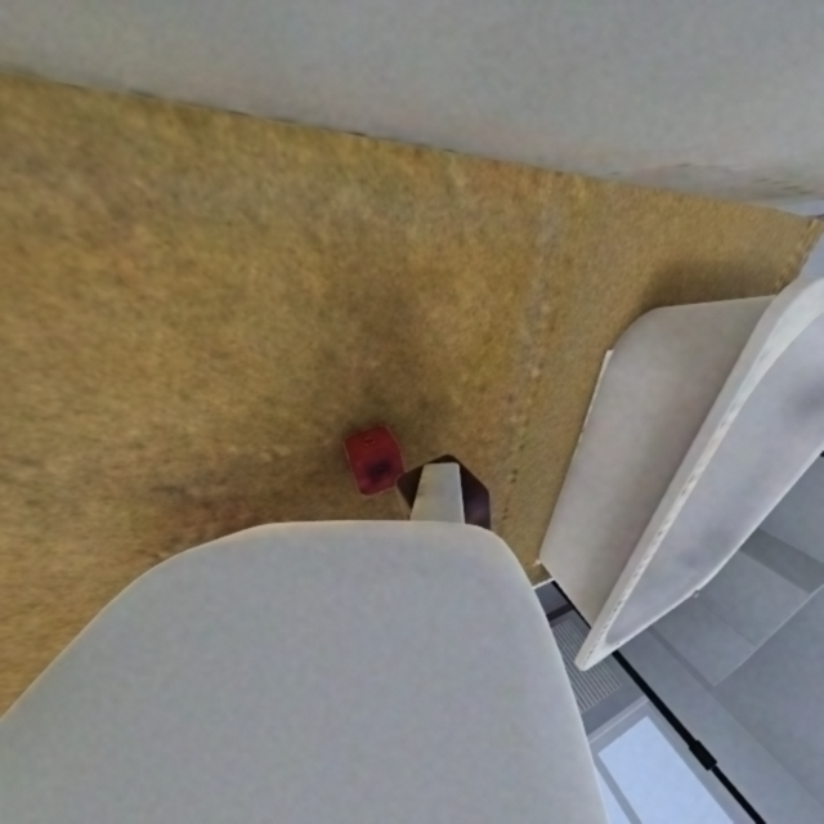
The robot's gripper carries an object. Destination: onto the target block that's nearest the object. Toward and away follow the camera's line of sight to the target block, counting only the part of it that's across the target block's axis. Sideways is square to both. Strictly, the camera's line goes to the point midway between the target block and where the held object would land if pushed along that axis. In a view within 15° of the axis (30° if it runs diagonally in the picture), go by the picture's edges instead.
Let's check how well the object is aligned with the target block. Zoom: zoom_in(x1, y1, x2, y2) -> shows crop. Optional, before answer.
zoom_in(280, 390, 460, 570)
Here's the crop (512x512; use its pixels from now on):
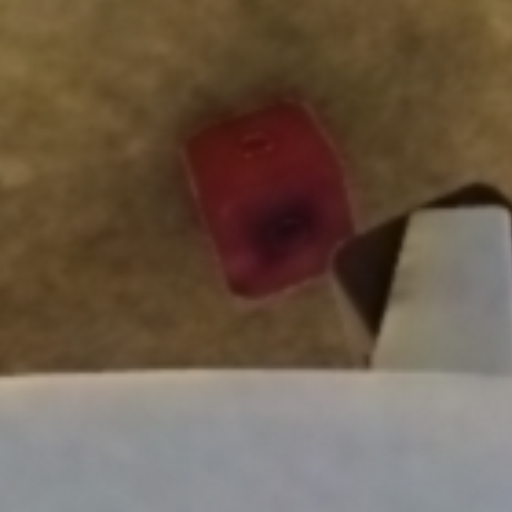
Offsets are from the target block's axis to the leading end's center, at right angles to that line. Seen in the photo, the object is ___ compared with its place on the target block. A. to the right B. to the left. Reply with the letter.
A
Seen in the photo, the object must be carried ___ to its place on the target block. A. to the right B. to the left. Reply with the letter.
B
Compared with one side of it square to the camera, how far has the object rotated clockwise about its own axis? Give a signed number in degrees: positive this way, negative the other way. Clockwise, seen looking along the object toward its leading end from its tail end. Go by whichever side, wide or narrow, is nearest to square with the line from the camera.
19
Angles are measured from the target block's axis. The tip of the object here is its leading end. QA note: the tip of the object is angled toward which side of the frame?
Left
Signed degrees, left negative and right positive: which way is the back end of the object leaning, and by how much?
+3°
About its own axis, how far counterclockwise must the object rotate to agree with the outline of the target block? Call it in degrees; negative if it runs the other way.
-1
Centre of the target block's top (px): (288, 237)
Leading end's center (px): (418, 272)
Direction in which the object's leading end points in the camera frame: [-0.42, -0.40, 0.82]
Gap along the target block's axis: 31.2 mm
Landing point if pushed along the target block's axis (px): (362, 186)
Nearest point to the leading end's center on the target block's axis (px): (332, 332)
